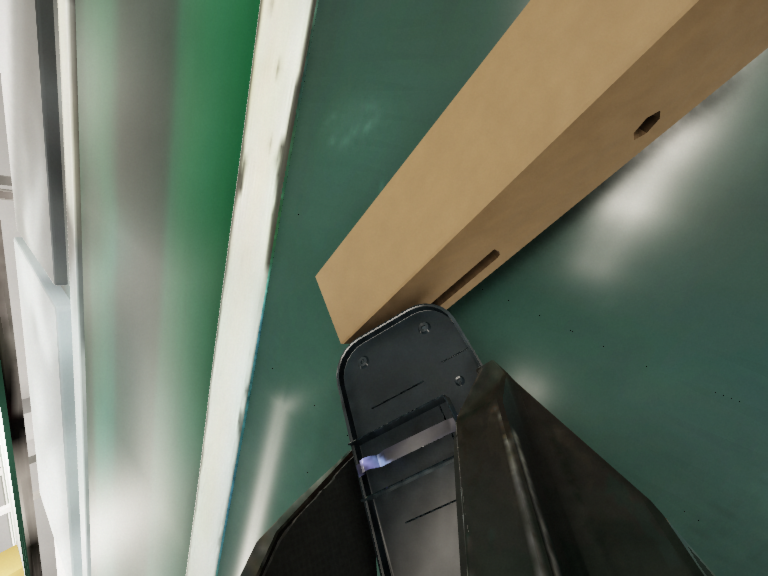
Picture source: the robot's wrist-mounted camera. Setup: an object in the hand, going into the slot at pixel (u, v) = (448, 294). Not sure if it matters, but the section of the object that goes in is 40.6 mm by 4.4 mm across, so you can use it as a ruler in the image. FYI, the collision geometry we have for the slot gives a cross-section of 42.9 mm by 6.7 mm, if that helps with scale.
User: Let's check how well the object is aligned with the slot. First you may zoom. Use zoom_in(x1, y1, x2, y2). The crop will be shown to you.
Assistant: zoom_in(210, 126, 660, 576)
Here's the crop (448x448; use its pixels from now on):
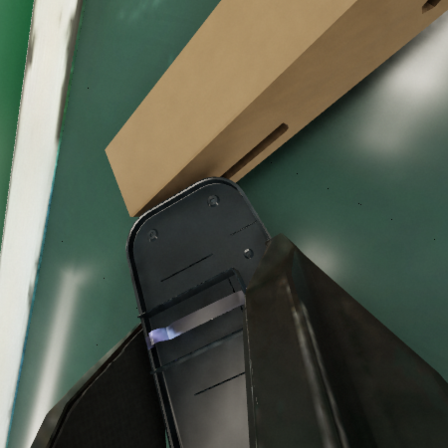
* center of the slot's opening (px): (237, 167)
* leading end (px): (173, 198)
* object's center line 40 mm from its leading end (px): (227, 333)
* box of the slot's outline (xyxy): [193, 122, 287, 202]
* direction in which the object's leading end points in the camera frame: [-0.31, -0.71, 0.63]
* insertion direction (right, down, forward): [-0.40, -0.77, 0.49]
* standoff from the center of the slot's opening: 1.8 mm
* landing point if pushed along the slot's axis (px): (171, 194)
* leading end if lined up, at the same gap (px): (239, 171)
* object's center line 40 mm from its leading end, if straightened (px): (237, 330)

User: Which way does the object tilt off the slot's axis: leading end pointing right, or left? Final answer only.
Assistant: right

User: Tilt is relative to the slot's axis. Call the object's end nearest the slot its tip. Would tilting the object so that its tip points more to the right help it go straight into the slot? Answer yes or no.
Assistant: no

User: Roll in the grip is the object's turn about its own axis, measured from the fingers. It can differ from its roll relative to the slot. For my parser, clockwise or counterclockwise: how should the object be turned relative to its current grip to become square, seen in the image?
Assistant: counterclockwise

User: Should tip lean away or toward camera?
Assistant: toward

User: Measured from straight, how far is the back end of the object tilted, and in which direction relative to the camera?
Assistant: 10°, toward the camera

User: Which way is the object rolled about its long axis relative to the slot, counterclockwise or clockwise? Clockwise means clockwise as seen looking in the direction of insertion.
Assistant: clockwise
